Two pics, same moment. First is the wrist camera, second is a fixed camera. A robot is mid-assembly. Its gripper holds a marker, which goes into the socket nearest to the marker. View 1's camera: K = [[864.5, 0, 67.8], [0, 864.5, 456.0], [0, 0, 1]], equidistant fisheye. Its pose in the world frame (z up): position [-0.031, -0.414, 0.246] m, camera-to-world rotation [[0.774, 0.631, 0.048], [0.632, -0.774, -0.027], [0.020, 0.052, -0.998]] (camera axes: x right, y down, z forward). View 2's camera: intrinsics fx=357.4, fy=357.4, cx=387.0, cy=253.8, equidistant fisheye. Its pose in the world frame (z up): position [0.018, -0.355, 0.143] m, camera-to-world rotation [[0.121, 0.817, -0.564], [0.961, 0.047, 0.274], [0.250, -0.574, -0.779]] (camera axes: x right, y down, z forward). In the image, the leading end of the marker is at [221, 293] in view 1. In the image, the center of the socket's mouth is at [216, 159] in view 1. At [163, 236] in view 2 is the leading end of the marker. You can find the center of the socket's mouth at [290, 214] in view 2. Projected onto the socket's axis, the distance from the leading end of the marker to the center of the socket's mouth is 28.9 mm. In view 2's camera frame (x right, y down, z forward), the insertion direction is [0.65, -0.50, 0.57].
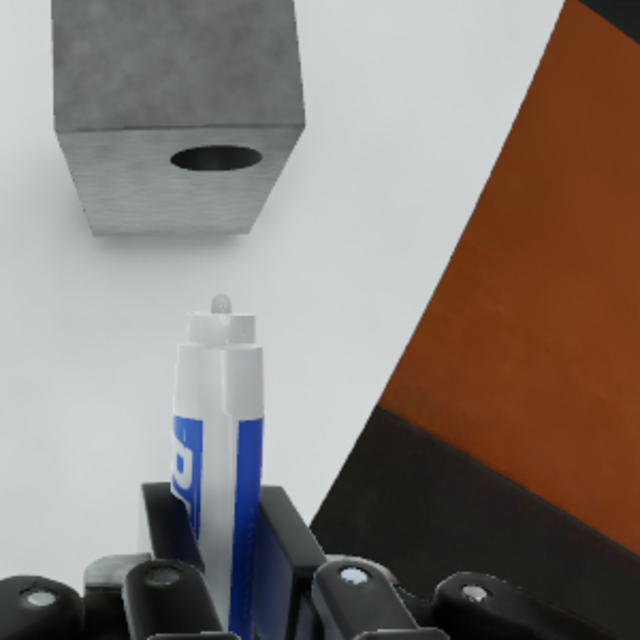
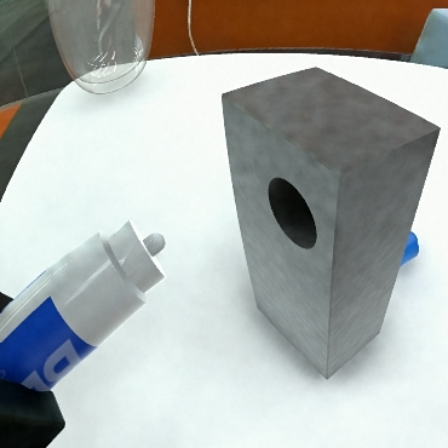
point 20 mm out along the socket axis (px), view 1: [221, 256]
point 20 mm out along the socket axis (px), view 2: [217, 257]
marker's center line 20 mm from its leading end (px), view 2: [81, 300]
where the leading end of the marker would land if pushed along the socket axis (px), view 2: [286, 171]
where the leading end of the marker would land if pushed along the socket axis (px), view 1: [214, 141]

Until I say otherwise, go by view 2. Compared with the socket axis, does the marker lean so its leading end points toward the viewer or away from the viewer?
toward

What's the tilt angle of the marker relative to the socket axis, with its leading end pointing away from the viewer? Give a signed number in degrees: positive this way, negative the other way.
-8

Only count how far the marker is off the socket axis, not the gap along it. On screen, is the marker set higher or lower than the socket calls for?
higher

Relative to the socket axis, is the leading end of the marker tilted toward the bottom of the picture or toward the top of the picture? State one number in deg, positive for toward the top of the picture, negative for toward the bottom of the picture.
4

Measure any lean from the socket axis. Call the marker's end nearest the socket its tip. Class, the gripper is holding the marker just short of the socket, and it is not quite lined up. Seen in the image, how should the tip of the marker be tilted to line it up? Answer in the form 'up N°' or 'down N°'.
down 4°

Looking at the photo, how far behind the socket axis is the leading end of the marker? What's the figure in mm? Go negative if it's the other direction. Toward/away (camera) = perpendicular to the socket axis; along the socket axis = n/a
-7.5
